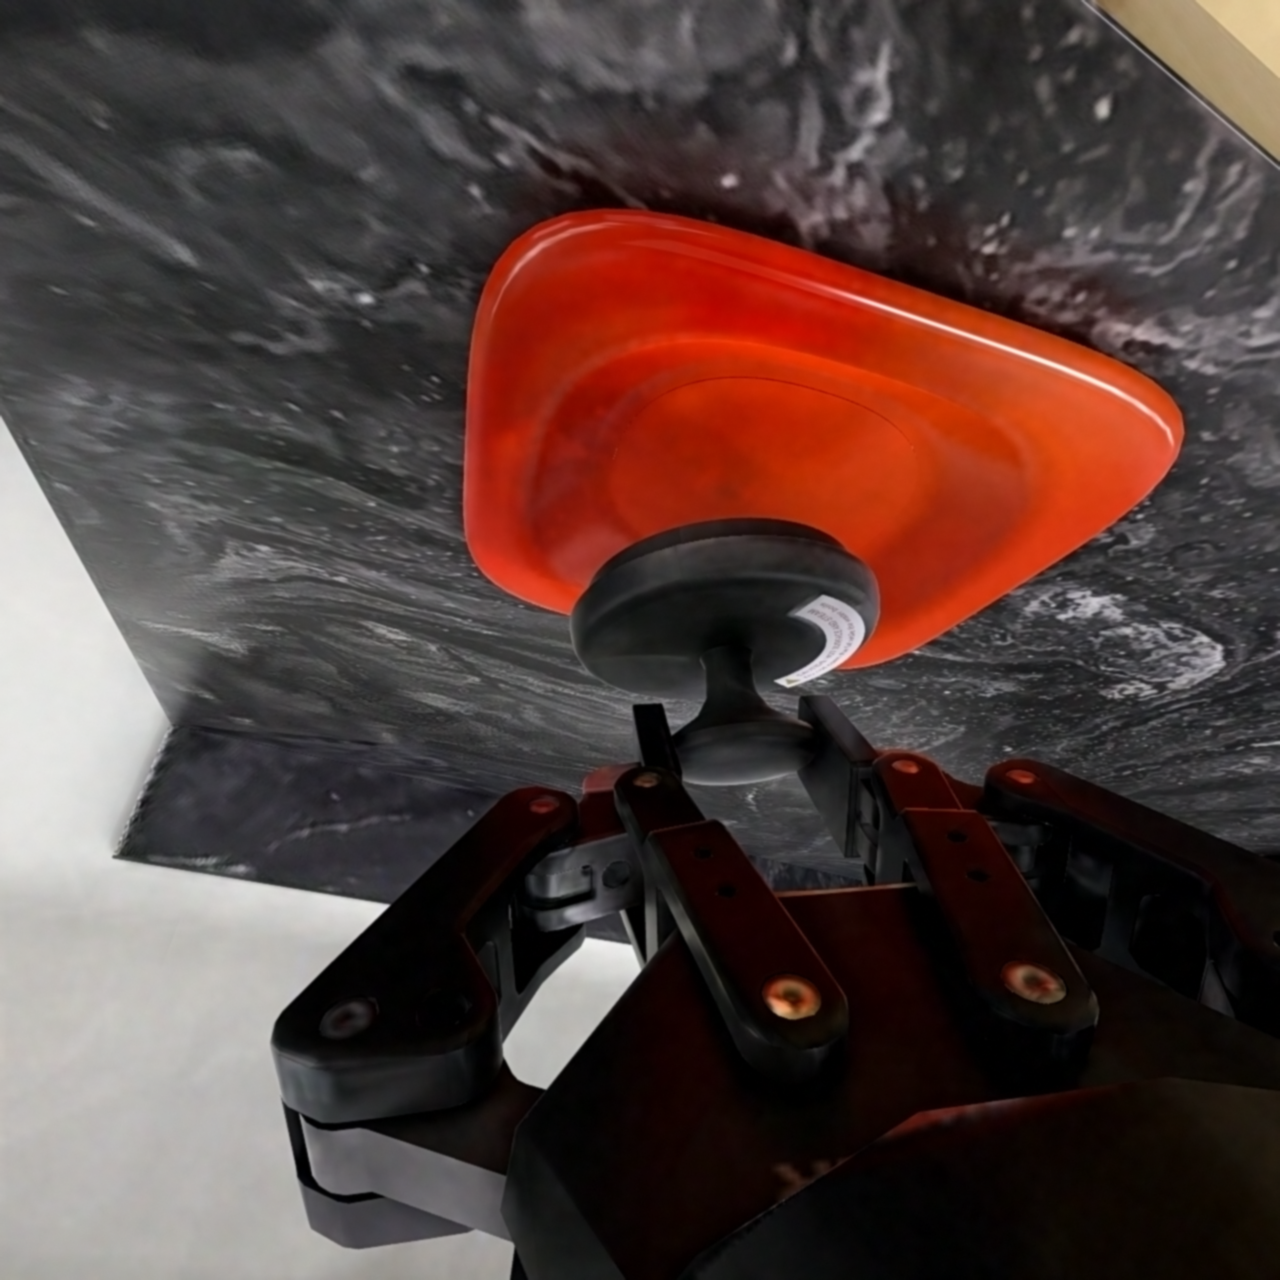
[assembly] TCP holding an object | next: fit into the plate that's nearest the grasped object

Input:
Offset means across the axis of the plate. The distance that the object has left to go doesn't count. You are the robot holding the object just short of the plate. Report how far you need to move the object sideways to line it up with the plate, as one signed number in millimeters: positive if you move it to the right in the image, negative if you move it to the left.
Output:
+6.9 mm
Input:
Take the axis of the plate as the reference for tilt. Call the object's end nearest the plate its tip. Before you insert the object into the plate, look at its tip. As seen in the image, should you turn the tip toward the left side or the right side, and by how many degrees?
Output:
The right side, 12 degrees
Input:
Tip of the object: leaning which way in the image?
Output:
Left
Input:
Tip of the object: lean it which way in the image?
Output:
Right
